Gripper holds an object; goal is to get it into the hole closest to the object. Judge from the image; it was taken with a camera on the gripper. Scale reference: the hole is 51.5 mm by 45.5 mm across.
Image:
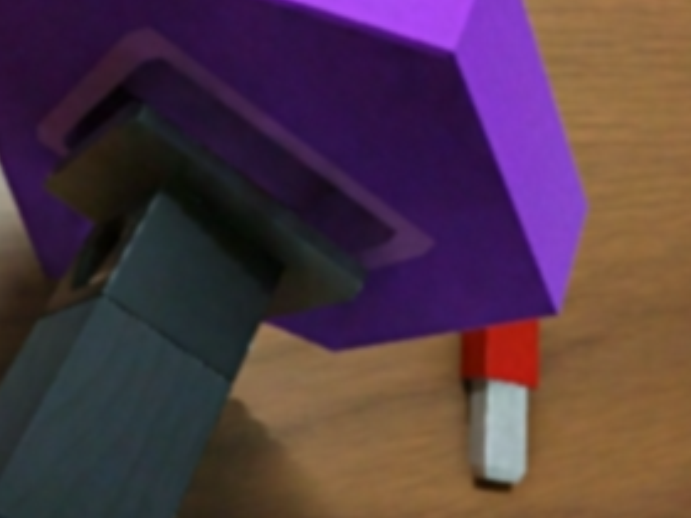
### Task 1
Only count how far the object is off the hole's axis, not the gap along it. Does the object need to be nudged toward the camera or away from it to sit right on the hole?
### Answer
Toward it

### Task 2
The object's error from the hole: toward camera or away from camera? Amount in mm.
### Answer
Away from camera, 5 mm.

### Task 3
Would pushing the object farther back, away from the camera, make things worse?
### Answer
Yes
